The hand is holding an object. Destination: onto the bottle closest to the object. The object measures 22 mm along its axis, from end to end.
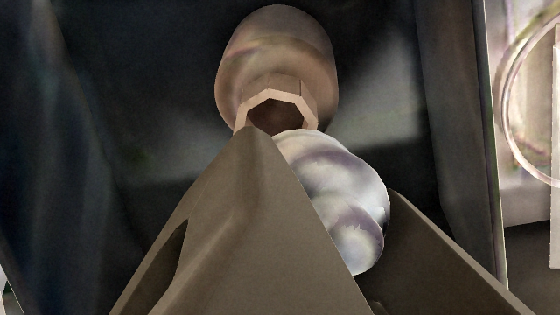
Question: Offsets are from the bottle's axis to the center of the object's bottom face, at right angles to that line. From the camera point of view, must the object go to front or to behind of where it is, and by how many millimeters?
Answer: To front, 2.7 mm

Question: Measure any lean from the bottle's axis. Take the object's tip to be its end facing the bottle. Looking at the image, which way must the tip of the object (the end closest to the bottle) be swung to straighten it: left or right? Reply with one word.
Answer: right

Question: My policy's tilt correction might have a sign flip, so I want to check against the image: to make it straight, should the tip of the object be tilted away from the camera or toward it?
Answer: The tip should be tilted toward the camera.

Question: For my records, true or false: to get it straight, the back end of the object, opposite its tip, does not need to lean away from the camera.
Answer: False

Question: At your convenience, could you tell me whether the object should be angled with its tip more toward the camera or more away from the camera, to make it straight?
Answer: Toward

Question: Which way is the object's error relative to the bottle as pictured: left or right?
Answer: Right
